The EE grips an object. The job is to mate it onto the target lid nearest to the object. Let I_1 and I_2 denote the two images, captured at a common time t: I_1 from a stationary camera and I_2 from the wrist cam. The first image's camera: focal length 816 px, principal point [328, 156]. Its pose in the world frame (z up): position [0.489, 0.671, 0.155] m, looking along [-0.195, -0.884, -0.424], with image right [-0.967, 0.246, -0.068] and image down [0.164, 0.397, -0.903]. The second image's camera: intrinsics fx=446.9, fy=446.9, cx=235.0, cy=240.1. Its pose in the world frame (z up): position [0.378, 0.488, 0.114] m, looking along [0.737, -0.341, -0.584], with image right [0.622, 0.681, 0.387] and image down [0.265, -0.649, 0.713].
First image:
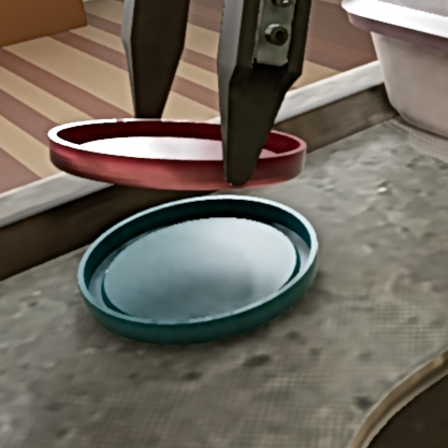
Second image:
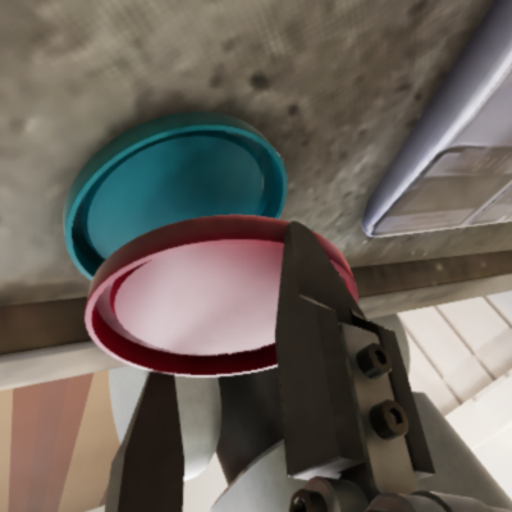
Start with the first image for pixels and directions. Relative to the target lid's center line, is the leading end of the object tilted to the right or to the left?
left

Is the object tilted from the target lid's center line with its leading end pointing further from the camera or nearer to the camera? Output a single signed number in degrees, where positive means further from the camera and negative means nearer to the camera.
-14
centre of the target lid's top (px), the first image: [199, 251]
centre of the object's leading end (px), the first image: [180, 163]
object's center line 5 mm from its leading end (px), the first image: [180, 148]
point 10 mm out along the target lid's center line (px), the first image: [195, 226]
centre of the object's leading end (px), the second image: [222, 298]
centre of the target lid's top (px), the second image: [185, 223]
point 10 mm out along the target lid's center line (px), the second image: [195, 243]
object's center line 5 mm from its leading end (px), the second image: [223, 312]
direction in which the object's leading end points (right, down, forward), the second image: [-0.09, -0.78, 0.62]
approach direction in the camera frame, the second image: [-0.39, -0.71, 0.58]
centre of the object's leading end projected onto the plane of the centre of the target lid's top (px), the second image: [188, 225]
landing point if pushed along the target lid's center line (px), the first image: [194, 251]
